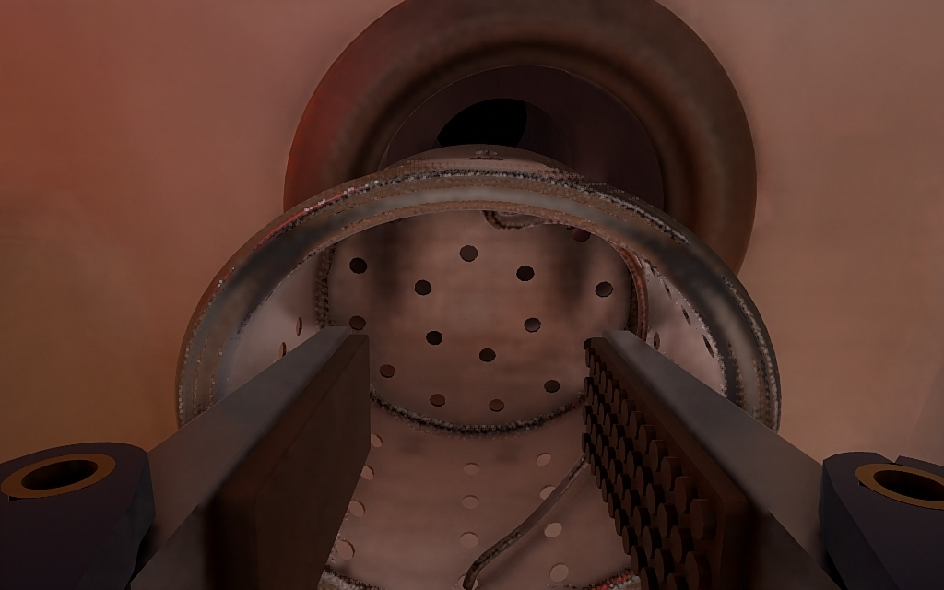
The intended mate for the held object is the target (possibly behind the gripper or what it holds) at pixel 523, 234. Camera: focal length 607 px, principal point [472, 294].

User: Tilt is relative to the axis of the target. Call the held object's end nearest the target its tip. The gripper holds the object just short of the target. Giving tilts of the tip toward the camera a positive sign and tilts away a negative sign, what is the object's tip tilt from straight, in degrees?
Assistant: +2°
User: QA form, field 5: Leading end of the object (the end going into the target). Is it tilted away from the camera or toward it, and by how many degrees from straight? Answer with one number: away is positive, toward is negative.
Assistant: -2°
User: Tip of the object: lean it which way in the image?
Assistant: Left
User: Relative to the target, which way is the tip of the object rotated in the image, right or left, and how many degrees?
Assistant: Right, 4 degrees
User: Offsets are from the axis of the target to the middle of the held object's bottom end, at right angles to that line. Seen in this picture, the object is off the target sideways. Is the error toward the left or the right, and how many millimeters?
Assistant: Toward the left, 13 mm
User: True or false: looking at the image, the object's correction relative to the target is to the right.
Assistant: True
